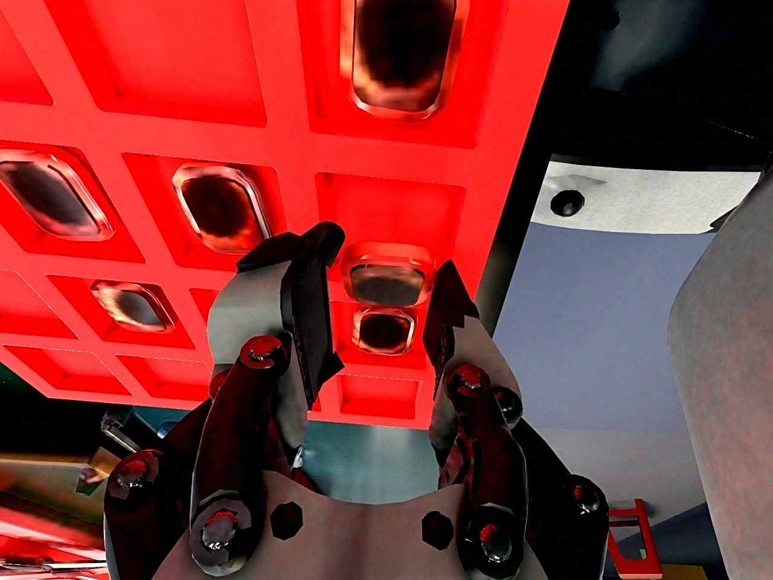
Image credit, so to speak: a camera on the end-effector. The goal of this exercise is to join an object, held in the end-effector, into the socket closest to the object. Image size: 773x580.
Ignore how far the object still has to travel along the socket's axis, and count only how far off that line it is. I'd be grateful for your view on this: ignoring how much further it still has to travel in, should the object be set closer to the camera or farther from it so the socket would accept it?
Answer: closer
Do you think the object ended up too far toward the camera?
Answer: No
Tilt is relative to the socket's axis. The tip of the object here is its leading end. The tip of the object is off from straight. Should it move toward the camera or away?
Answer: away
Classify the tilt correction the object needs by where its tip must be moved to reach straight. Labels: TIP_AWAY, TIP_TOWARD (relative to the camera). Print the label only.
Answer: TIP_AWAY
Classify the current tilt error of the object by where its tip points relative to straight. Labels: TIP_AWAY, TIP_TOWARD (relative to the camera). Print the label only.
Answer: TIP_TOWARD
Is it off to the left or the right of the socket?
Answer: right
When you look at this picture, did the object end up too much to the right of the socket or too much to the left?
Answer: right
